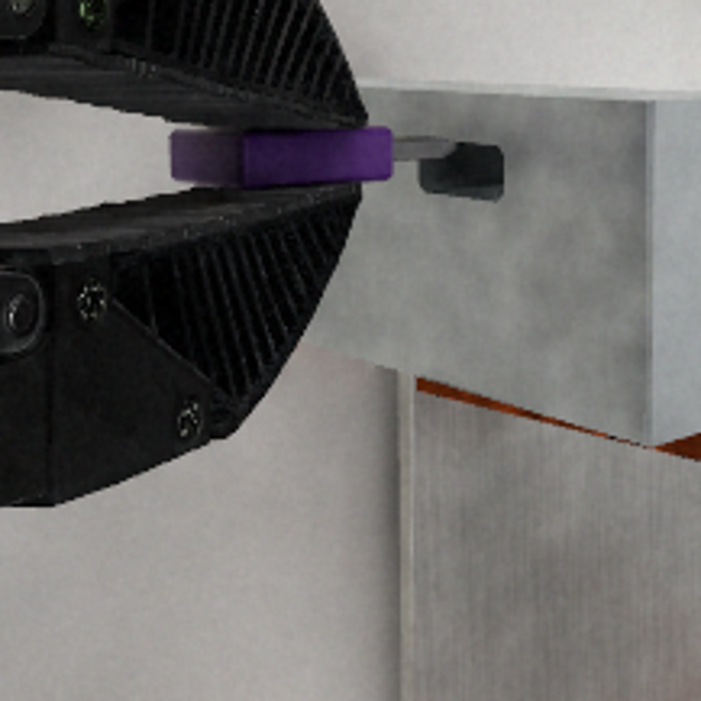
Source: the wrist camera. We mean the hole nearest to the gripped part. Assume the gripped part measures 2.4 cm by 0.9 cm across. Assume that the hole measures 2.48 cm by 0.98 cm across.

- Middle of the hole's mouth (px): x=459, y=169
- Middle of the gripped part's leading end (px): x=445, y=146
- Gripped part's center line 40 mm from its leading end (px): x=232, y=157
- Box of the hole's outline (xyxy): [418, 138, 503, 203]
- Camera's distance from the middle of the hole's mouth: 23.0 cm
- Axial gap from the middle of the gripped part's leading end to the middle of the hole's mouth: 0.7 mm
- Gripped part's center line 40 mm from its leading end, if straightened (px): x=232, y=157
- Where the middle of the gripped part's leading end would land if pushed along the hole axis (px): x=448, y=145
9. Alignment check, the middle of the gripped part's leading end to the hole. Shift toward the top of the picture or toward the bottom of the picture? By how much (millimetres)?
Down, 4.4 mm
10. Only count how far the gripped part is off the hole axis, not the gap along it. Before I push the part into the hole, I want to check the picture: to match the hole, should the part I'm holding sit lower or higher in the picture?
lower
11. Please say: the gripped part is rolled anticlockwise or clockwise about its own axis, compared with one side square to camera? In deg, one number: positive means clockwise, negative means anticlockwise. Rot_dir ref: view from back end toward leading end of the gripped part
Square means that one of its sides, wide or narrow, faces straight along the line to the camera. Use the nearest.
3.9
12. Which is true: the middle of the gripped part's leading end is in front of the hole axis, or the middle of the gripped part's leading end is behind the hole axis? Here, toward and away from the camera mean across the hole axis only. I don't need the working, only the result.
Behind
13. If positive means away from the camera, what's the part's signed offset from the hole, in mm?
+2.7 mm
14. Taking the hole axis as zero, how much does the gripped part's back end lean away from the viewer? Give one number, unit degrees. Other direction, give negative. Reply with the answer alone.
0.0
